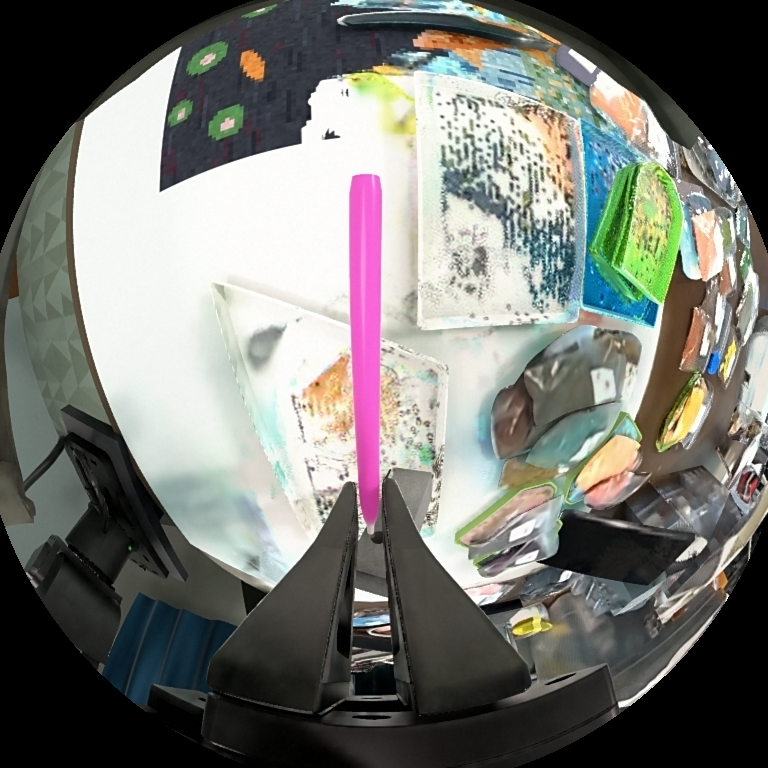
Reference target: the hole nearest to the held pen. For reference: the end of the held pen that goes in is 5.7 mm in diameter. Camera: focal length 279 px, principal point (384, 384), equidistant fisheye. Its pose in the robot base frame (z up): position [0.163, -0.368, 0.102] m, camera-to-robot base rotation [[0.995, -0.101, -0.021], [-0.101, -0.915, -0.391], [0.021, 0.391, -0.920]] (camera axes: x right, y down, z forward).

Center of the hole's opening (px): (378, 537)
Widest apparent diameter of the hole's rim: 16 px
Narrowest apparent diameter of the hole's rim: 13 px
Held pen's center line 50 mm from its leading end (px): (367, 445)
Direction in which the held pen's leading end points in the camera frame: [-0.01, 0.88, 0.48]
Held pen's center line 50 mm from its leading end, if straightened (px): (350, 435)
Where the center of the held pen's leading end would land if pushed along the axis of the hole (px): (371, 535)

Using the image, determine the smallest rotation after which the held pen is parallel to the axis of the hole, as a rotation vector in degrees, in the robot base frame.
[-6, 0, 7]

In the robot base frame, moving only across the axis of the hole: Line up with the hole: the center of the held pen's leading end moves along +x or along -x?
+x

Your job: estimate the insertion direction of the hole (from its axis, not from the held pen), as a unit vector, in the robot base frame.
[0.00, -1.00, 0.00]

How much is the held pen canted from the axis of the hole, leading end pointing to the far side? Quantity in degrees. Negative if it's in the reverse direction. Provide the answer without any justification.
7

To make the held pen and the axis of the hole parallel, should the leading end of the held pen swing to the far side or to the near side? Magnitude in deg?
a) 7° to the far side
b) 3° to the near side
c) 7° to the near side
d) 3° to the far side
c

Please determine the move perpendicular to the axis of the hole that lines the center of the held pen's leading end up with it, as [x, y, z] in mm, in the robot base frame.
[3.1, 0.0, 1.6]

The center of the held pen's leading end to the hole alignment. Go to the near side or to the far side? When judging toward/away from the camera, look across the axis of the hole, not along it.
Near side

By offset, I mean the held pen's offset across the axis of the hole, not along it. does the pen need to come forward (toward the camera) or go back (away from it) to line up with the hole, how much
forward, 2.1 mm

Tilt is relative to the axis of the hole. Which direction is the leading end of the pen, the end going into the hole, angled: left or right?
left
